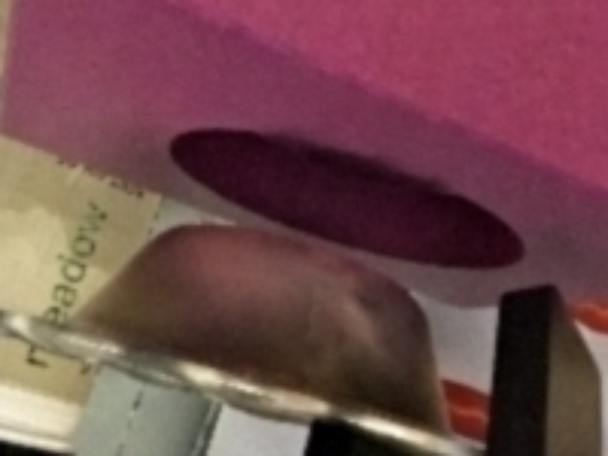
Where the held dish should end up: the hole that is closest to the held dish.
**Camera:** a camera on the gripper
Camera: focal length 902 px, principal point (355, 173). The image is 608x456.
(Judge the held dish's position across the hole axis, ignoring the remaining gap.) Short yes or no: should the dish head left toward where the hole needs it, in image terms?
No
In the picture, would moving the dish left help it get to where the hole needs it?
No
